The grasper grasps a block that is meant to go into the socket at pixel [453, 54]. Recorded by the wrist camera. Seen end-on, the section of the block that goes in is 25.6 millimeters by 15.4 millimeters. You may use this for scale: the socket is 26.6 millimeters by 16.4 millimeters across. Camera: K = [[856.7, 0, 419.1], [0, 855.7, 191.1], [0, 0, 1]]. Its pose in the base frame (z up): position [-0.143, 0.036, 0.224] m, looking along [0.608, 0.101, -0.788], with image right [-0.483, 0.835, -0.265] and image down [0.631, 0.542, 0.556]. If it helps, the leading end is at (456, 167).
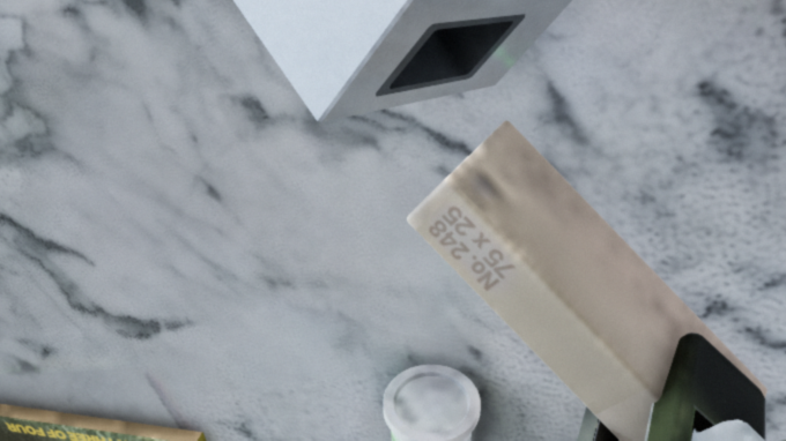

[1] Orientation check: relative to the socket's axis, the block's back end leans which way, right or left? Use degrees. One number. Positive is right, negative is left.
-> 8
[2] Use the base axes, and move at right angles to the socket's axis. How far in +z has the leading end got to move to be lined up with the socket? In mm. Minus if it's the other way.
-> -6.3
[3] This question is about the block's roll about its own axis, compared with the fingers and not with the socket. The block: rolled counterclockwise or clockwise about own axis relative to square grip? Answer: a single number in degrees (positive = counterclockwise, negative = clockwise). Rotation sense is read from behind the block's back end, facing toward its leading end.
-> 8
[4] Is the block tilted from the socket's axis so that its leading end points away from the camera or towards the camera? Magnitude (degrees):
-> towards, 15°
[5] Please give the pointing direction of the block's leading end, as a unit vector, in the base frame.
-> [-0.11, -0.97, -0.22]
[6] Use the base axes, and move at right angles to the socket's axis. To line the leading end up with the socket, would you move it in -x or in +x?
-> -x
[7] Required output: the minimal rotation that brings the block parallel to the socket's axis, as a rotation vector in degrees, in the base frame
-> [16, -2, 1]
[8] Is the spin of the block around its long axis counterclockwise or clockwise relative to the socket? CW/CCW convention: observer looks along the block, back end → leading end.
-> counterclockwise
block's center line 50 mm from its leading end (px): (640, 354)
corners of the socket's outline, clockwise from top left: (434, 29), (515, 20), (468, 74), (387, 89)
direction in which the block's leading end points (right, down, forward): [-0.70, -0.71, 0.01]
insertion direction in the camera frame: [-0.56, -0.79, 0.25]
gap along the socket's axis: 19.0 mm
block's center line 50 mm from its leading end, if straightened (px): (618, 388)
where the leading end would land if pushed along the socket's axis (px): (401, 92)
